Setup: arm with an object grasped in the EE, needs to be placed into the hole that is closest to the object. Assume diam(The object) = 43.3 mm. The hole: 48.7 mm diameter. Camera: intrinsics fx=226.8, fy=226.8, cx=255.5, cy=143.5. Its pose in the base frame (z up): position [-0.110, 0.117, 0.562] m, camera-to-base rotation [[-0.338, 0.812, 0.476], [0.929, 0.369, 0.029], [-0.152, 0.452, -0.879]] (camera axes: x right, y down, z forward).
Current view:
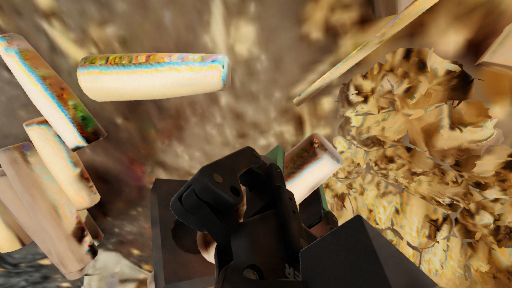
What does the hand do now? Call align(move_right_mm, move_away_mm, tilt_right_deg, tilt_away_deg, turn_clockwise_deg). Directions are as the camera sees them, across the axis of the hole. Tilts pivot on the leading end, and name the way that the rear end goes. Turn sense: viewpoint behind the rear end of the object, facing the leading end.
align(-23.6, 6.1, -11, -7, 0)
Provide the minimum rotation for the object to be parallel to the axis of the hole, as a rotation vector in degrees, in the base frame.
[1, 5, 12]
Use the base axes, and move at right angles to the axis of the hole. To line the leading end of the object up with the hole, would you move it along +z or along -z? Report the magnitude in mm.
-z, 10 mm
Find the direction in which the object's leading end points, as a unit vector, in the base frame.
[0.93, -0.36, 0.09]
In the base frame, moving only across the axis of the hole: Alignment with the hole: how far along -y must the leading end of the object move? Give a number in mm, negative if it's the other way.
22
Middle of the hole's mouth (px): (194, 231)
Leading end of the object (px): (214, 243)
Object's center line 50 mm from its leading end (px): (245, 216)
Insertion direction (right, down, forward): [-0.48, 0.75, 0.47]
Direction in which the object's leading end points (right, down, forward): [-0.66, 0.66, 0.35]
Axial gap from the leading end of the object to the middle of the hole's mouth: 11 mm
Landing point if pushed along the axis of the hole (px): (210, 249)
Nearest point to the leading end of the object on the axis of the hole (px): (198, 225)
